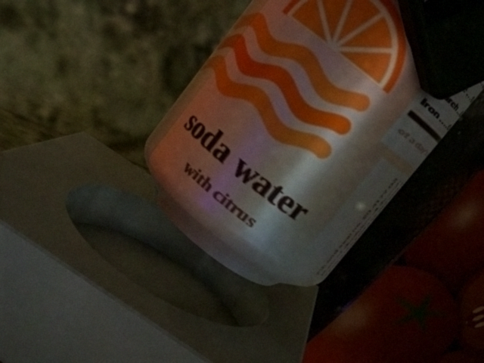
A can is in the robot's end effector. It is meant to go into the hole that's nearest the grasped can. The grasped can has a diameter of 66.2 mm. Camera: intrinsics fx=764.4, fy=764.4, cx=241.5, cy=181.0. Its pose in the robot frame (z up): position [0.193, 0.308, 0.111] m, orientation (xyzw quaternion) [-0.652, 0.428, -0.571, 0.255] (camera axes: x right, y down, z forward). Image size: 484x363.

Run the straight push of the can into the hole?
No. Swing the can's tail end 6 degrees to the left and 4 degrees nearer to the camera, pivoting on its bottom. Shift the can 8.5 mm to the left and 2.7 mm further from the camera. Then push it straight in.
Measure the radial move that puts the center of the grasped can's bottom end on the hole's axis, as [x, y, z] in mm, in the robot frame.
[4.0, 8.0, 0.0]
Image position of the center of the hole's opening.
(171, 251)
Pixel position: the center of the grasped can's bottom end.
(215, 235)
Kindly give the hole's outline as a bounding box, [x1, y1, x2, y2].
[65, 184, 269, 327]
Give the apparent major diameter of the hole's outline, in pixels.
235 px
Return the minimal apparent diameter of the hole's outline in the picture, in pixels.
80 px
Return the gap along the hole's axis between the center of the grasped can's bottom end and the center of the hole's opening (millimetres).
12.6 mm
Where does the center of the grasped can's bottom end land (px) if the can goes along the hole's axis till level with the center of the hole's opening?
(193, 268)
